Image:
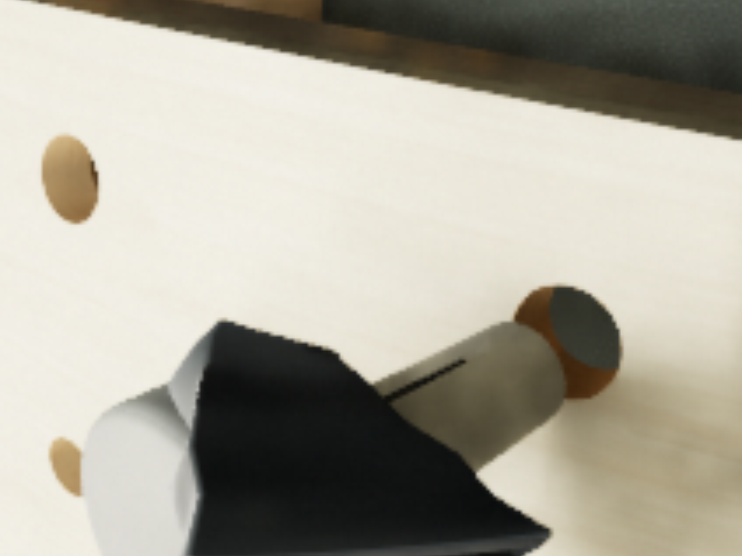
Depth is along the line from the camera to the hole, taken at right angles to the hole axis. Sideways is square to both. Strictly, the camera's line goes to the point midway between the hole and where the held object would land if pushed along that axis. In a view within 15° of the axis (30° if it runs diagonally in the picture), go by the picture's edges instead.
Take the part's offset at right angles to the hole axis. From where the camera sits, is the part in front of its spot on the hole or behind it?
behind
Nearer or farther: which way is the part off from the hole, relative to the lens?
Farther
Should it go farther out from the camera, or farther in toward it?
Farther in toward the camera, 6.1 mm.
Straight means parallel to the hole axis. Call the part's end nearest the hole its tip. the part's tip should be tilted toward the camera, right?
no
